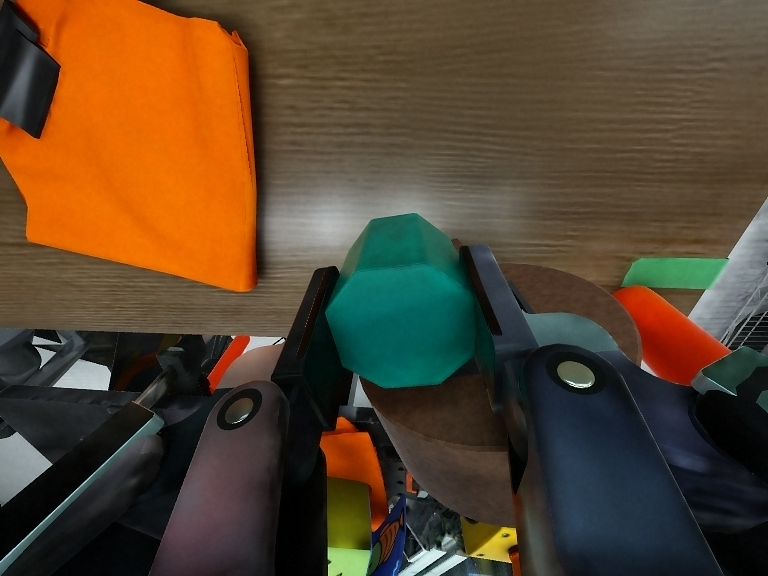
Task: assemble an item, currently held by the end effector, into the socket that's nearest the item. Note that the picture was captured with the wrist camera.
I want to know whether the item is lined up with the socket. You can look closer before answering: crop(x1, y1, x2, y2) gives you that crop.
crop(220, 136, 660, 576)
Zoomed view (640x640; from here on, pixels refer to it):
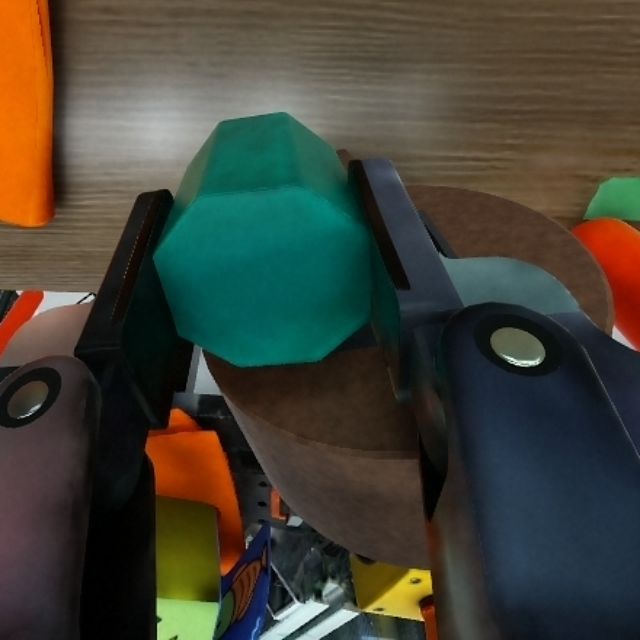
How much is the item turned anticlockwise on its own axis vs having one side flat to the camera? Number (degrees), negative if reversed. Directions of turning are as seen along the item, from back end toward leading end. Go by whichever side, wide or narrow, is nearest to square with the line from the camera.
-3
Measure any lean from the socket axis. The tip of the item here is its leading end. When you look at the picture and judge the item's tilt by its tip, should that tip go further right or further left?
The tip should go further right.
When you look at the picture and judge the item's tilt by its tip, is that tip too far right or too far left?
The tip is too far left.
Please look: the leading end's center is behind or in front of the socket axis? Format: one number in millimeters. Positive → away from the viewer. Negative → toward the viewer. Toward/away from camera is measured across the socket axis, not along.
-14
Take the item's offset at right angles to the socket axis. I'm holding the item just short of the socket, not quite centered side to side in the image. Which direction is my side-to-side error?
Leftward.
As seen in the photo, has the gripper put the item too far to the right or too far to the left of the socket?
It has put it too far to the left.
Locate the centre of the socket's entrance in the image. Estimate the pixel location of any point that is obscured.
(367, 273)
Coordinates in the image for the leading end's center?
(274, 294)
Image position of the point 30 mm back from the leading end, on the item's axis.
(257, 178)
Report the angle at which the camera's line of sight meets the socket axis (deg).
51 deg
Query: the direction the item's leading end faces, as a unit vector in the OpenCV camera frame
[0.16, 0.86, 0.48]
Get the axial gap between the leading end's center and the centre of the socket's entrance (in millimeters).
13 mm
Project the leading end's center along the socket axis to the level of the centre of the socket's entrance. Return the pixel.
(289, 333)
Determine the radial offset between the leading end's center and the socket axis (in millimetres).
28 mm
